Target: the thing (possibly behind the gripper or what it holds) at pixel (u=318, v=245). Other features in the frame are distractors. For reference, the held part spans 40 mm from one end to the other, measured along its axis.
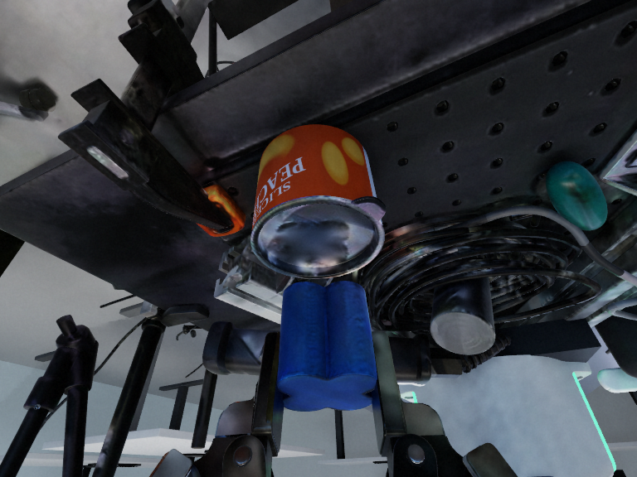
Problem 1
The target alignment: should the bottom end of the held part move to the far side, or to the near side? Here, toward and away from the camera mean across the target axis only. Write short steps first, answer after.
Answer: Leading end at x=323, y=305, target at x=318, y=245
Gap along the axis ≈ 25.7 mm
Pushed straight in, it lands at x=322, y=259
Its miss has a component of 14.7 px to the far side
Scale that way ≈ 1.15 px/mm
Offset = 14.7 / 1.15 = 12.8 mm
Answer: near side

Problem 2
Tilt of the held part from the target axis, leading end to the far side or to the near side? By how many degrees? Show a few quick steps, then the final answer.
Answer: If it were straight, the held part would be seen about 64° from end-on
It's seen about 56° from end-on
Its tail end leans 64 - 56 = 8° to the near side, so its leading end points to the far side
Answer: far side, 8°

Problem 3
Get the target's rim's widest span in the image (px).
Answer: 119 px

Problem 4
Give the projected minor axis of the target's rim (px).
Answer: 72 px

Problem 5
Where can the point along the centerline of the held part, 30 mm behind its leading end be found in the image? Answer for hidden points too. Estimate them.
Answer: x=326, y=368

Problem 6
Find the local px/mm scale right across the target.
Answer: 2.1

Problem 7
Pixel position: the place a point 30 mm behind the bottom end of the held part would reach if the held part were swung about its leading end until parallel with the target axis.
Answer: x=326, y=372
